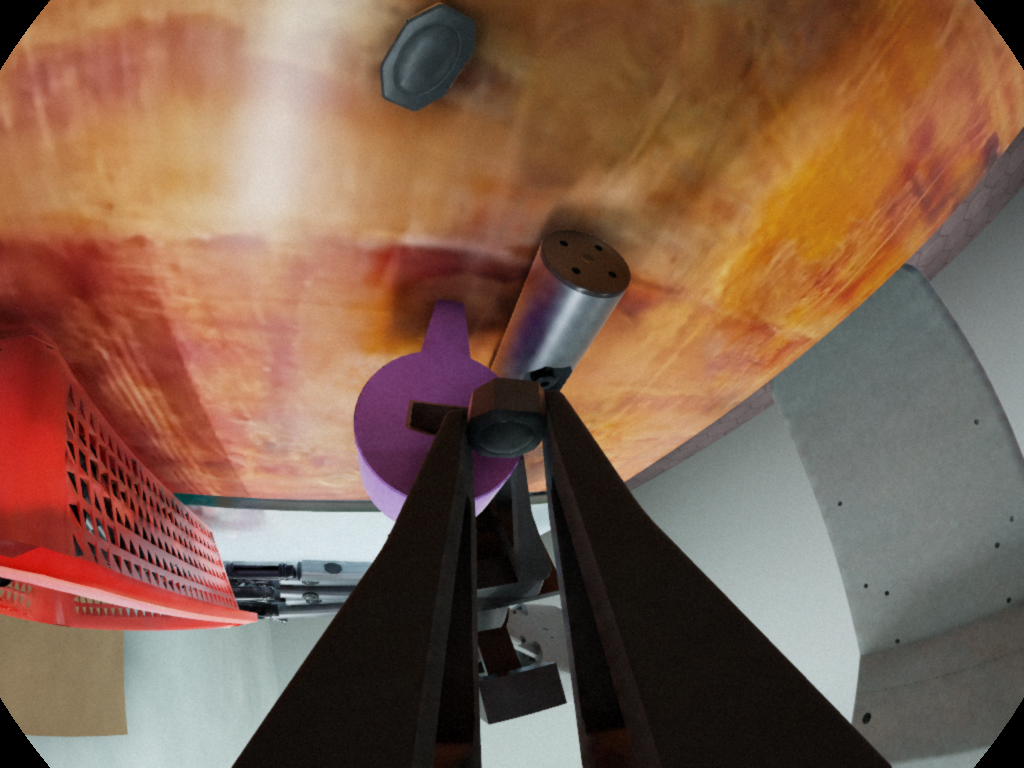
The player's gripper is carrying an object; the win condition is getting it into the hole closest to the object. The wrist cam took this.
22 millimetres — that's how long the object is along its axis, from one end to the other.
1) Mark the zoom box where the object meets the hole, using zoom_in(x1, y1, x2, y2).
zoom_in(380, 350, 600, 570)
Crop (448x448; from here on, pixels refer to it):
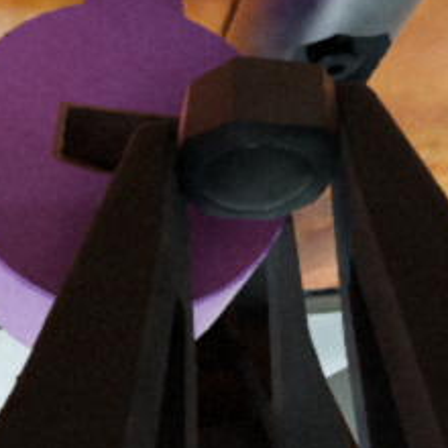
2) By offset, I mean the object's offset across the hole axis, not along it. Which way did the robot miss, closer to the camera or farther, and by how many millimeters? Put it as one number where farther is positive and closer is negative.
-8.0 mm
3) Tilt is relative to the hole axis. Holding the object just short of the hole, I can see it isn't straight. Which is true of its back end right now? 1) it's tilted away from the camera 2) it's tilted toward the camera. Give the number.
2
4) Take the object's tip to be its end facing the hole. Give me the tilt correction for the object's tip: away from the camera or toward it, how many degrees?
Toward the camera, 6°
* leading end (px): (238, 191)
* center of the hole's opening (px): (124, 142)
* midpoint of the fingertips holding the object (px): (254, 143)
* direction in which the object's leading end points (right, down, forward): [-0.19, 0.48, 0.86]
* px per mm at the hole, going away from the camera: 7.1
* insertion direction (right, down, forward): [-0.27, 0.54, 0.80]
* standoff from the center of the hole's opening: 14.1 mm
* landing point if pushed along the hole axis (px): (209, 240)
